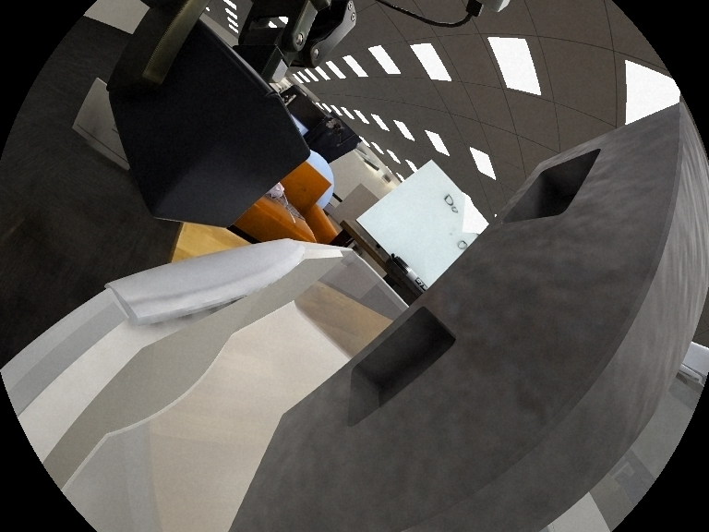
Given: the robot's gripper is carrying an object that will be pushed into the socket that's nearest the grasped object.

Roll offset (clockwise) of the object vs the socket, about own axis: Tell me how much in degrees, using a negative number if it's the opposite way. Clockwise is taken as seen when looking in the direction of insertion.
0

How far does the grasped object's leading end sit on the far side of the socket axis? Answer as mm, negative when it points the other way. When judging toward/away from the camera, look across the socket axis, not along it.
-16.1

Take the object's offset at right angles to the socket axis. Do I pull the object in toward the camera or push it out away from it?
Push it out away from the camera, 16.1 mm.

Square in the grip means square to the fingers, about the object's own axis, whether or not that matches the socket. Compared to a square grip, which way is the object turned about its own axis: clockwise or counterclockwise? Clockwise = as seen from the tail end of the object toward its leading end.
Counterclockwise

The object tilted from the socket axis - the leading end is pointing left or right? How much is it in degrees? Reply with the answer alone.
6° left

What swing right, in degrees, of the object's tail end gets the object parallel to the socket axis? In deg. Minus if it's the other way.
-6
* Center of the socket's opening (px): [392, 359]
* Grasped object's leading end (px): [242, 177]
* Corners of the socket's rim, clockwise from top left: [351, 368], [422, 304], [459, 338], [346, 430]
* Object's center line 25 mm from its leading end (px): [203, 119]
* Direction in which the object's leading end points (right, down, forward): [0.62, 0.79, 0.02]
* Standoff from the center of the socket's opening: 62.4 mm
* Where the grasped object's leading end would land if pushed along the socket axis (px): [424, 362]
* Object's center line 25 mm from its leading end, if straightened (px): [195, 125]
